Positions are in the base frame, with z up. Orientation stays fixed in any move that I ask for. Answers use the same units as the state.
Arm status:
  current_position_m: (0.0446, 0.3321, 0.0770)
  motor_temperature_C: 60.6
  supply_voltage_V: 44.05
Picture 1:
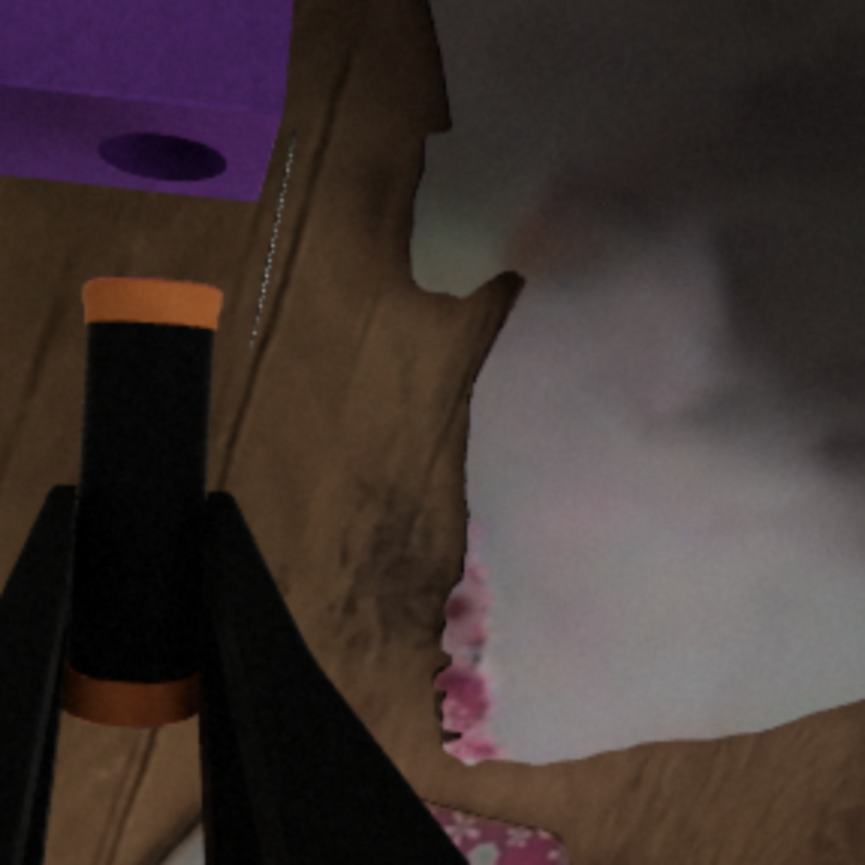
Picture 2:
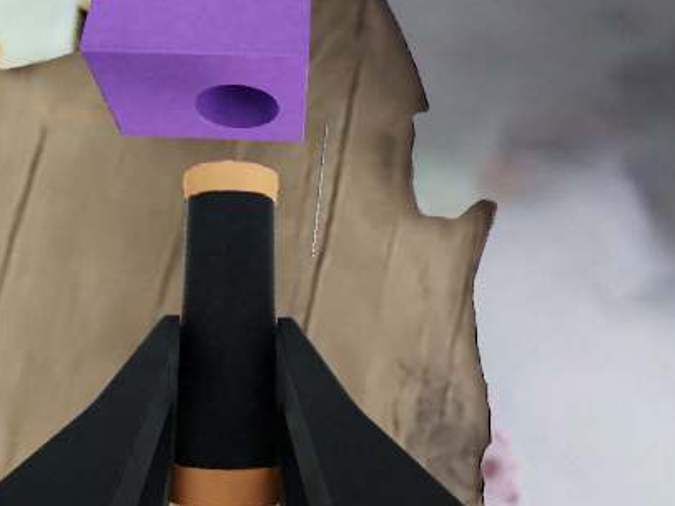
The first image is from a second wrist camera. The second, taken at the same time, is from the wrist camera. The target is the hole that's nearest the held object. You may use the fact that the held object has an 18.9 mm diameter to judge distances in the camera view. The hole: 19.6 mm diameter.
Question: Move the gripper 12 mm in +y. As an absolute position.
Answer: (0.0446, 0.3441, 0.0770)

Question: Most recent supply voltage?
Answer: 44.05 V
